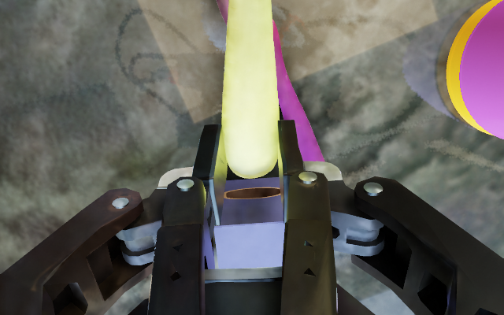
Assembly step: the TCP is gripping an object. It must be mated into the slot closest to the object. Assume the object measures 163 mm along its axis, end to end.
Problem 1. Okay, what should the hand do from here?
Swing the object's back end 10 degrees towards the camera, pivoting on its leading end. Move the object 0.6 mm away from the camera. Then guide it straight in.
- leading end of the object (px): [252, 177]
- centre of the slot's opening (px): [253, 193]
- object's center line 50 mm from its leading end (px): [248, 63]
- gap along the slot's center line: 10.5 mm
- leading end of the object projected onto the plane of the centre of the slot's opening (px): [253, 194]
